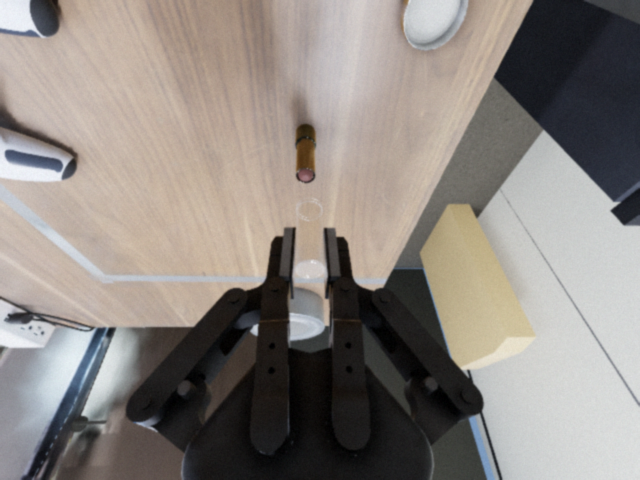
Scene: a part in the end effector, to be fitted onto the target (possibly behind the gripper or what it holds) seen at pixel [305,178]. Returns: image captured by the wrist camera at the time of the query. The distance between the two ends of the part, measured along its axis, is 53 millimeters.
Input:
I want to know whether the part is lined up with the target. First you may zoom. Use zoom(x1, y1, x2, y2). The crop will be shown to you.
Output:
zoom(260, 150, 370, 260)
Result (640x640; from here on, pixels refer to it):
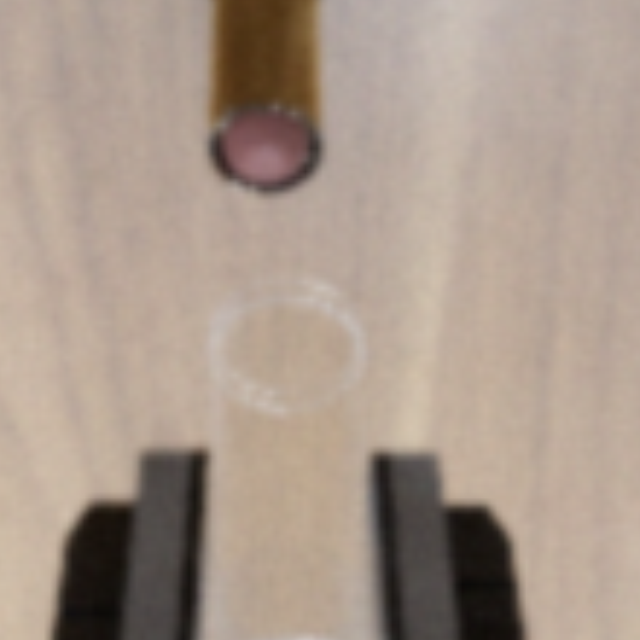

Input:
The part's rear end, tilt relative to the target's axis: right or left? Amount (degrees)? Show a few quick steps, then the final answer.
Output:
Leading end at (286, 338)
30 mm back along its center line: (288, 526)
If it were straight, that would be at (288, 540)
The difference has a component of 0.0 px left
At about 9.38 px/mm, that's 0.0 / 9.38 = 0.0 mm
Its rear end leans asin(0.0 / 30) = 0° that way
So: 0 deg

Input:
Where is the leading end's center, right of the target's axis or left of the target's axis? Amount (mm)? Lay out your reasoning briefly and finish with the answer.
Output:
Leading end at (286, 338), target at (265, 165)
Gap along the axis ≈ 31.3 mm
Pushed straight on, it lands at (284, 164)
Its miss has a component of 18.5 px right
Scale that way ≈ 7.67 px/mm
Offset = 18.5 / 7.67 = 2.4 mm
So: 2.4 mm right

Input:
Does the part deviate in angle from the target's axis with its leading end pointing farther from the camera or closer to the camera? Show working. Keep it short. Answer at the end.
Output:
If it were straight, the part would be seen about 46° from end-on
It's seen about 41° from end-on
Its rear end leans 46 - 41 = 5° closer to the camera, so its leading end points farther from the camera
So: farther

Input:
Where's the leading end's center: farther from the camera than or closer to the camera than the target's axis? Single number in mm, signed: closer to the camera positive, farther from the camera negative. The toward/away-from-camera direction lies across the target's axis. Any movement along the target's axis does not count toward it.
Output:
+0.1
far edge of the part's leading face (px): (286, 393)
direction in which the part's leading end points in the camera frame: [-0.03, -0.74, 0.67]
